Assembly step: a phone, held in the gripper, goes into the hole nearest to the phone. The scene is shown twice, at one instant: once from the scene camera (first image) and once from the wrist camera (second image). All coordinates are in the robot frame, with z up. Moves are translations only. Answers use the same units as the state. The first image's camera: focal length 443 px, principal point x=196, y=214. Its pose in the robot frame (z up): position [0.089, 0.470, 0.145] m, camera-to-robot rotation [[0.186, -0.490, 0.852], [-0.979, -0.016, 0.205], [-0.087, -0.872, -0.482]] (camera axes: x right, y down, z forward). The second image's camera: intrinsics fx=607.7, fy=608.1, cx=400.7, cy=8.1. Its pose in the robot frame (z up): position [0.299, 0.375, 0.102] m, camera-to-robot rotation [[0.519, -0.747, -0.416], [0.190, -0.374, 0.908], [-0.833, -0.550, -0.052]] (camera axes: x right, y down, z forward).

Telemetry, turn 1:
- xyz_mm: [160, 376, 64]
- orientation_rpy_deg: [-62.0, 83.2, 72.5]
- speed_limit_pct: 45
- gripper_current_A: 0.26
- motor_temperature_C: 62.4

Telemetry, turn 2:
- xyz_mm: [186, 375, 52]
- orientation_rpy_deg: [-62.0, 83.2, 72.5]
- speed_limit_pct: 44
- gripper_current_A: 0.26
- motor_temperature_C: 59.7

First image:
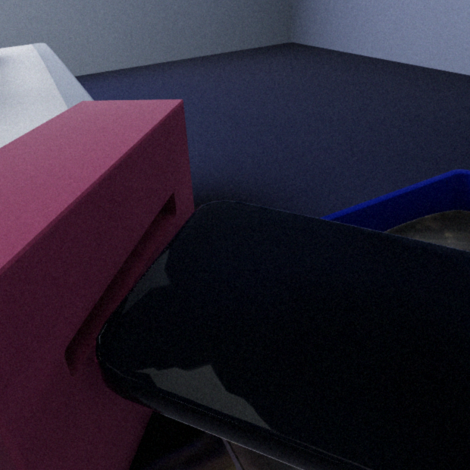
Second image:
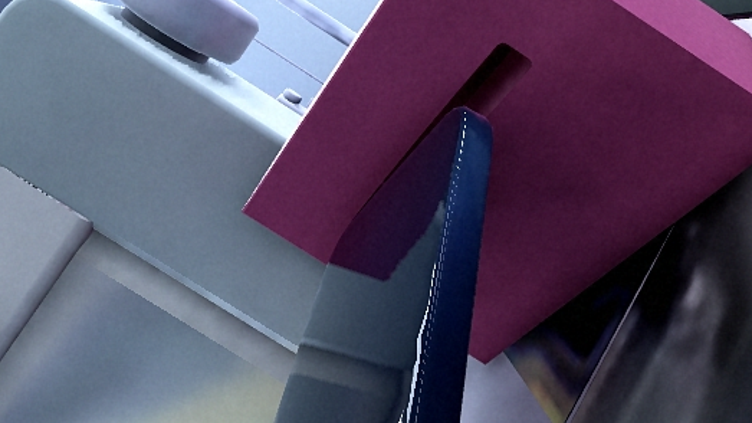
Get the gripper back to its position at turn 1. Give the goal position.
[160, 376, 64]

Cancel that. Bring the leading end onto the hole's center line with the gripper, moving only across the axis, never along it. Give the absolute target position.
[190, 375, 49]
